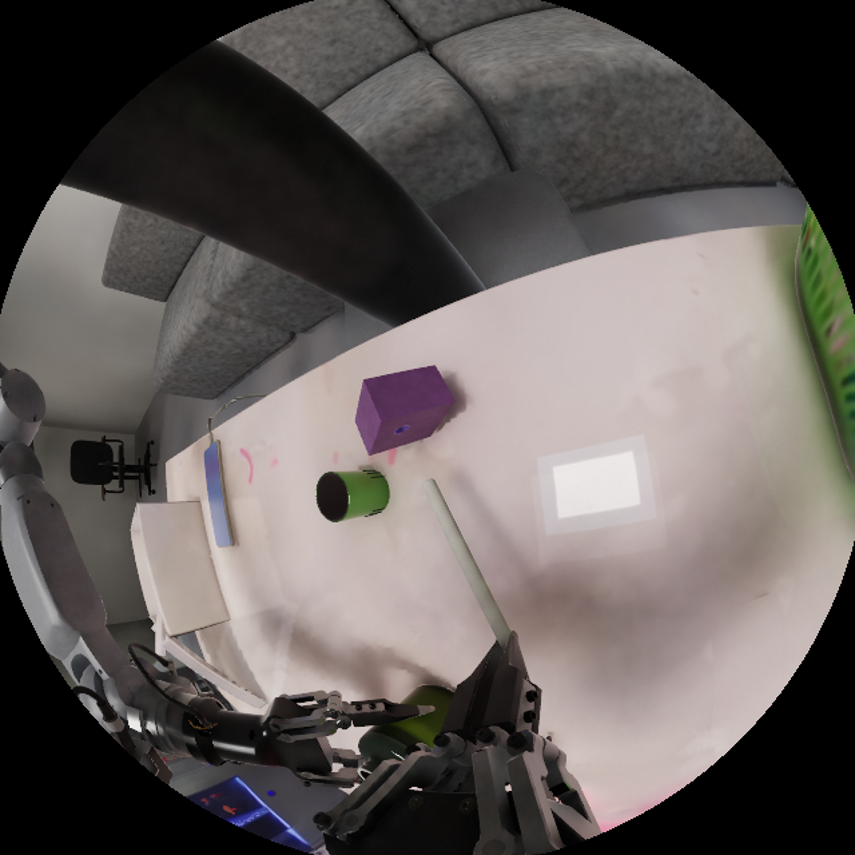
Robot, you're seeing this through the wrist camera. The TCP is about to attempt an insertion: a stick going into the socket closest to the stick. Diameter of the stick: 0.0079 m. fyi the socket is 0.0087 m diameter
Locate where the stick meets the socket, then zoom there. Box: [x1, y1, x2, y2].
[320, 390, 470, 540]
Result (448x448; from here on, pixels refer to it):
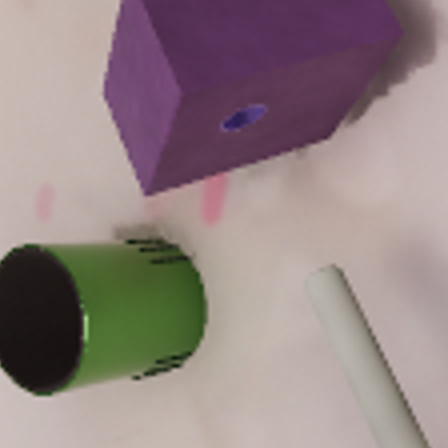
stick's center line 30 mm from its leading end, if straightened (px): [391, 421]

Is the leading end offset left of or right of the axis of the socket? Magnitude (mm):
right, 1 mm
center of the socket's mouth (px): [243, 118]
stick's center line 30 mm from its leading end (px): [390, 418]

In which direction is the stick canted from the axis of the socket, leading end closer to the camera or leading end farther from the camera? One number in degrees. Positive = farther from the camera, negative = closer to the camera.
11

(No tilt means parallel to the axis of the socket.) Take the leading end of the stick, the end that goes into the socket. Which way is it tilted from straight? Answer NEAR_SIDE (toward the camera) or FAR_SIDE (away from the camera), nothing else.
FAR_SIDE
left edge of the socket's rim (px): [222, 127]
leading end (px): [321, 275]

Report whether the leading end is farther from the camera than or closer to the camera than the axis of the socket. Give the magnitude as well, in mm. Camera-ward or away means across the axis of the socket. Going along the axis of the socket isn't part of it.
Unclear from this view: probably between 5 mm closer and 5 mm farther. A closer look or another angle would help.
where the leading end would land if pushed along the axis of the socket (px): [247, 119]
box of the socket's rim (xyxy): [222, 106, 264, 129]
